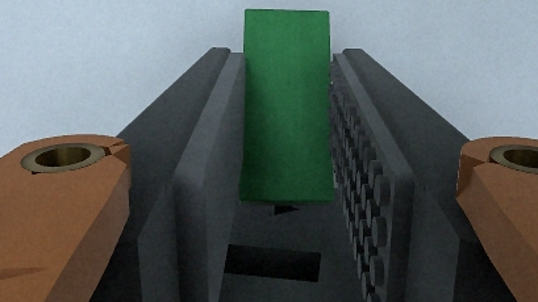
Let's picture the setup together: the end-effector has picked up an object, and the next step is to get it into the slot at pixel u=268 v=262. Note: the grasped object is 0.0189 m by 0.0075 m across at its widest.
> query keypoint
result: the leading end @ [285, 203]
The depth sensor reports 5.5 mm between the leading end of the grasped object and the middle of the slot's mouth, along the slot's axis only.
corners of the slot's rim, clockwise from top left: [222, 243], [321, 252], [318, 282], [211, 271]
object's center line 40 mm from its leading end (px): [286, 26]
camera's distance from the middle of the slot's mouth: 10.4 cm
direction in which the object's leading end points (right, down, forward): [0.00, 0.95, -0.30]
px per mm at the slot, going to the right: 5.3
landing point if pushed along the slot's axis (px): [285, 225]
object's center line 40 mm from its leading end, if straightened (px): [288, 10]

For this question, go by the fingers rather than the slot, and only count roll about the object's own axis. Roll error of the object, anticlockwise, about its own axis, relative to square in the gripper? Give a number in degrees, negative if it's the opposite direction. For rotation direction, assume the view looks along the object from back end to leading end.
+2.3

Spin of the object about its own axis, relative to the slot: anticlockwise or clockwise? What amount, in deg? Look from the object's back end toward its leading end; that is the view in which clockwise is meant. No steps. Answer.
anticlockwise, 10.2 degrees

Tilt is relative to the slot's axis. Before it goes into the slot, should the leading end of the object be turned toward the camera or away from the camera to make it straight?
away

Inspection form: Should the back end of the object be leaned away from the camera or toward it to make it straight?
The back end should be leaned 42.0° toward the camera.

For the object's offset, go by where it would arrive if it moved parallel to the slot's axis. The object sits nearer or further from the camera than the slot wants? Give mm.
Further, 11 mm.
